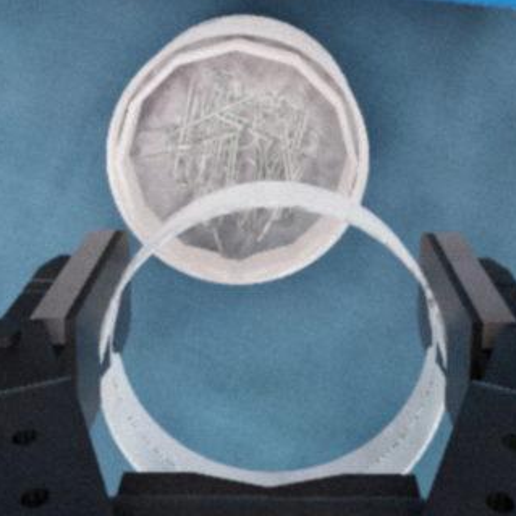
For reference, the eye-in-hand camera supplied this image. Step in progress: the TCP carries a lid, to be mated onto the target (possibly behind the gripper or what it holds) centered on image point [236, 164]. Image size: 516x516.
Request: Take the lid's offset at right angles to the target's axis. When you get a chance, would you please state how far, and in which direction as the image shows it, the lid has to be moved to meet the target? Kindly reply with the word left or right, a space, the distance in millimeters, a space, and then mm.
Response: left 10.0 mm
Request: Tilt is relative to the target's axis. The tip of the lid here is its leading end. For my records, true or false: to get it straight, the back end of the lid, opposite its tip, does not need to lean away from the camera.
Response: True
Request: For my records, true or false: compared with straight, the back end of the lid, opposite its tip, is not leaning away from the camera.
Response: False
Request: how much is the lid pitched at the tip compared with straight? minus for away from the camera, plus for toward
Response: +2°
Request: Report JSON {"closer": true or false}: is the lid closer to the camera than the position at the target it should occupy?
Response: {"closer": false}
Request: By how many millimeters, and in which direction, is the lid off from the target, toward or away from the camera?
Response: 23.8 mm away from the camera
